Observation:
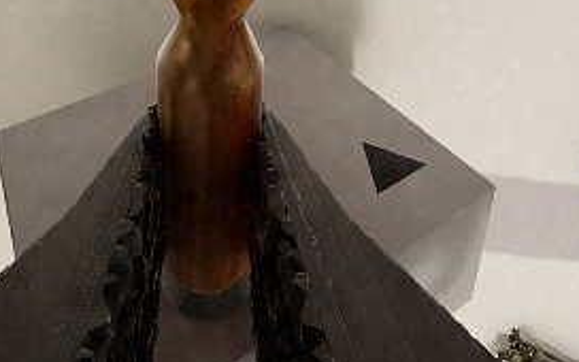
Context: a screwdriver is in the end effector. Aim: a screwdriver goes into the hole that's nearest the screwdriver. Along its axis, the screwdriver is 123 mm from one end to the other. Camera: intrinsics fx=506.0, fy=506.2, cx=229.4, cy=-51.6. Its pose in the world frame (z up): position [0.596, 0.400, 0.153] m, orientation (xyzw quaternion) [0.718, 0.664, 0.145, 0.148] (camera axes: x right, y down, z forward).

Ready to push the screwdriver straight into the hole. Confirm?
No. Swing the screwdriver's tail end 5.3 deg left, pivoting on its leading end. Then push it straight in.
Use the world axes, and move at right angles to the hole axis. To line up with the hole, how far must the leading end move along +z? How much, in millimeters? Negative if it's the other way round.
-0.3
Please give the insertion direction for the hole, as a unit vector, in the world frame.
[1.00, -0.02, 0.00]
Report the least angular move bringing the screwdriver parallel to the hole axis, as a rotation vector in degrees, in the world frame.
[0, 0, 5]
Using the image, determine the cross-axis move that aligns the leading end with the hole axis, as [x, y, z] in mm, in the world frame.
[0.0, -0.1, -0.3]
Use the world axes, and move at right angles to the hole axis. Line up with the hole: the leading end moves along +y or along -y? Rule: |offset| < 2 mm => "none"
none
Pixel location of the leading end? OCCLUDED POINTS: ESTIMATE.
[207, 255]
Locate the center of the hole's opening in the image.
[208, 270]
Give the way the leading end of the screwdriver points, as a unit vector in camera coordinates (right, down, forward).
[-0.03, 0.92, 0.40]
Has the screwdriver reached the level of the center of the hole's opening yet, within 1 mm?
No
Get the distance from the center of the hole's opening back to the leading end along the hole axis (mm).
4.7 mm
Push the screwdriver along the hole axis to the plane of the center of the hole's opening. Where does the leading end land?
[208, 271]
